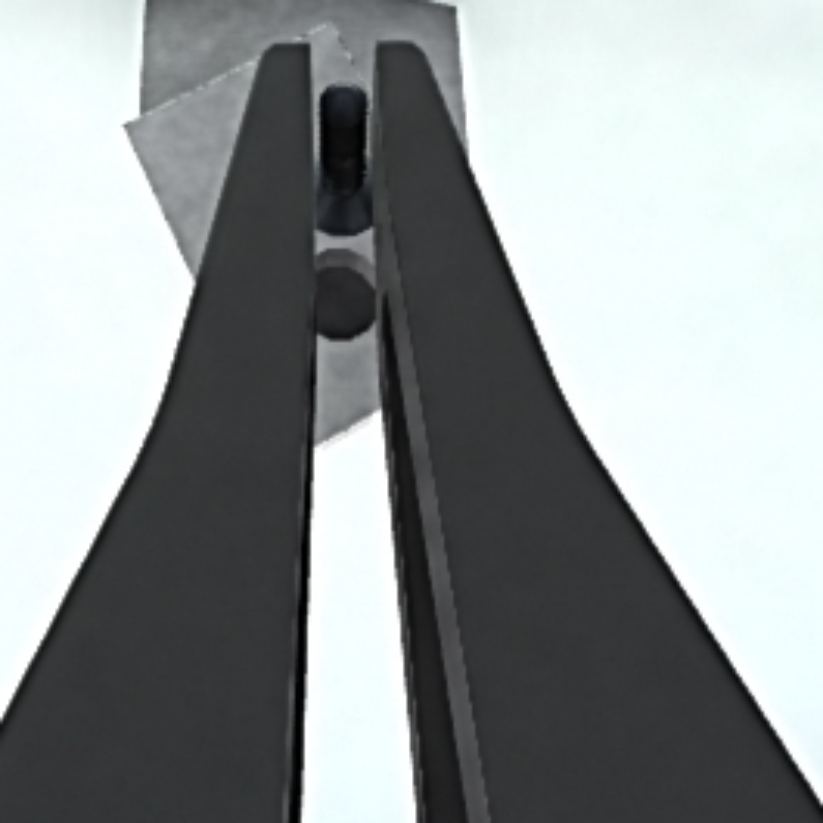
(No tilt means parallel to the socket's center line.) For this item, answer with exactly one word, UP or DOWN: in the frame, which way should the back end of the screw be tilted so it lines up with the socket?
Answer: DOWN
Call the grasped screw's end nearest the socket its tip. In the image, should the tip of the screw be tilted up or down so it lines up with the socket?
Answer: up
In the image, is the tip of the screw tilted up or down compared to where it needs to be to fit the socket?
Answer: down
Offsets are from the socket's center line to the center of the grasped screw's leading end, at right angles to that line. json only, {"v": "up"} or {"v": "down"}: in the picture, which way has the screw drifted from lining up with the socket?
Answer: {"v": "up"}
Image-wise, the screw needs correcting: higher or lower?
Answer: Lower
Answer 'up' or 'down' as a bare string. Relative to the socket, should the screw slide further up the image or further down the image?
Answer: down
